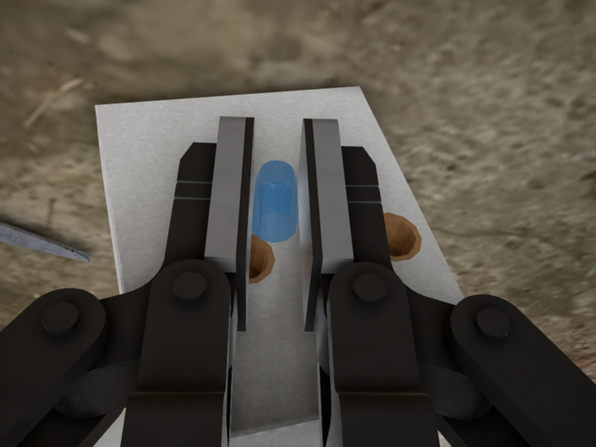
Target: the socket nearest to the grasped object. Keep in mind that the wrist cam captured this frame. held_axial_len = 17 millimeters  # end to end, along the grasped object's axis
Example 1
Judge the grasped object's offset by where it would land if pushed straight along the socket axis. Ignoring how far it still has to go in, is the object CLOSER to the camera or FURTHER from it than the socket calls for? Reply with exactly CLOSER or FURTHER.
FURTHER
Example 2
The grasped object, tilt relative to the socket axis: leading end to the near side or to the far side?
near side
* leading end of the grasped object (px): (273, 225)
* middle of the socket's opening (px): (242, 257)
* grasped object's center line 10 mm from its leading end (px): (275, 194)
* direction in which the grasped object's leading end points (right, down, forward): [-0.07, 0.66, 0.75]
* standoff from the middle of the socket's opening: 7 mm
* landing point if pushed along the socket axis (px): (270, 242)
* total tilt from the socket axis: 5.1°
